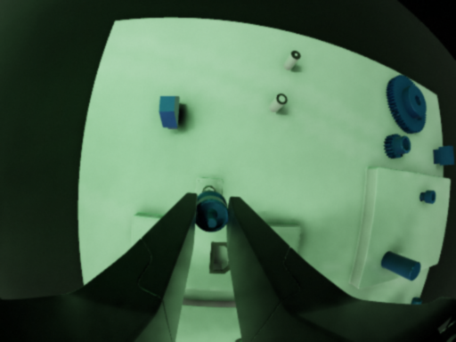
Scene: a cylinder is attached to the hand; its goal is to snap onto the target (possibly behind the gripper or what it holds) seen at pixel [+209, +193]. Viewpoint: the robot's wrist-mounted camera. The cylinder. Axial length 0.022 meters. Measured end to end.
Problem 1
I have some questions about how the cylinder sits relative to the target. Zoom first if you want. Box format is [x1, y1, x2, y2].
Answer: [180, 160, 280, 260]
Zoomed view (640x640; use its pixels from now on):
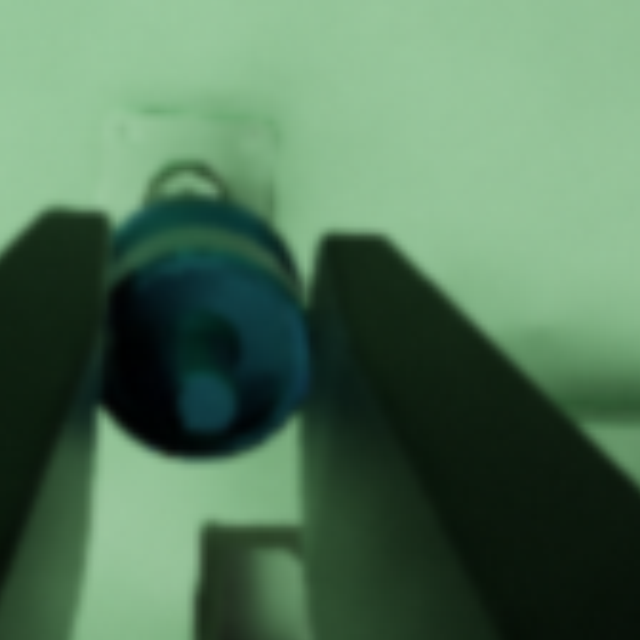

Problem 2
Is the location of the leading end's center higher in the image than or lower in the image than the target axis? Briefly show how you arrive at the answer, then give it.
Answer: Leading end at (195, 293), target at (187, 210)
Gap along the axis ≈ 33.0 mm
Pushed straight on, it lands at (192, 243)
Its miss has a component of 33.5 px toward the bottom of the picture
Scale that way ≈ 10.61 px/mm
Offset = 33.5 / 10.61 = 3.2 mm
=> Lower

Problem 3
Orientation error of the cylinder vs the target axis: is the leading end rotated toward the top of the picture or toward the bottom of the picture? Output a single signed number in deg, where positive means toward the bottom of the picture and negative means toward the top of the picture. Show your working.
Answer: Leading end at (195, 293)
20 mm back along its center line: (204, 388)
If it were straight, that would be at (198, 344)
The difference has a component of 44.7 px toward the bottom of the picture
At about 17.56 px/mm, that's 44.7 / 17.56 = 2.5 mm
Its rear end leans asin(2.5 / 20) = 7° that way, so its leading end points toward the top of the picture
=> -7

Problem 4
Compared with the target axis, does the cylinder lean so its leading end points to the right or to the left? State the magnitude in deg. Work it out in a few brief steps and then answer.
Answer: Leading end at (195, 293)
20 mm back along its center line: (204, 388)
If it were straight, that would be at (198, 344)
The difference has a component of 4.8 px to the right
At about 18.02 px/mm, that's 4.8 / 18.02 = 0.3 mm
Its rear end leans asin(0.3 / 20) = 1° that way, so its leading end points to the left
=> Left, 1°

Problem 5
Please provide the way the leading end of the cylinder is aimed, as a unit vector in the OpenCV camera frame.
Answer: [-0.10, -0.11, 0.99]

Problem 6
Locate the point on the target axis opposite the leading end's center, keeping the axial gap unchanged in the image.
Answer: (188, 248)
